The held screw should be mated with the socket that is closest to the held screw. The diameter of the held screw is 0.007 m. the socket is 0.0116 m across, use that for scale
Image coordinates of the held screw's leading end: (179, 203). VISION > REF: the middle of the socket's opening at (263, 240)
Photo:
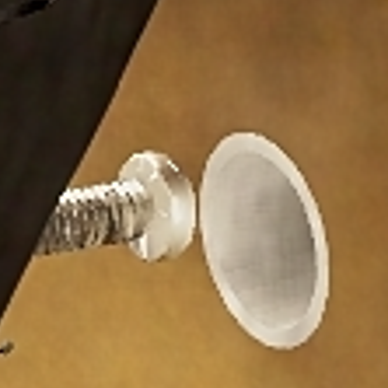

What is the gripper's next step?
Tilt the held screw's back end 5° down in the image, pivoting on its leading end. Move the held screw 3.7 mm down in the image and 4.5 mm toward the camera. Then push it straight in.

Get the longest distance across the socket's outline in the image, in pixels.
182 px

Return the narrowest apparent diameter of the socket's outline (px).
98 px

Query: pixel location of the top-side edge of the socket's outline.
(240, 152)

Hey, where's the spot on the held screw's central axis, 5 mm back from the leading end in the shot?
(112, 213)

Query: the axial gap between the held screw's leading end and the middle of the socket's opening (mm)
2.6 mm

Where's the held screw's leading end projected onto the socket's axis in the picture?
(230, 249)

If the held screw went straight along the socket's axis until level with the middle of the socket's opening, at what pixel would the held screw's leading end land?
(212, 194)
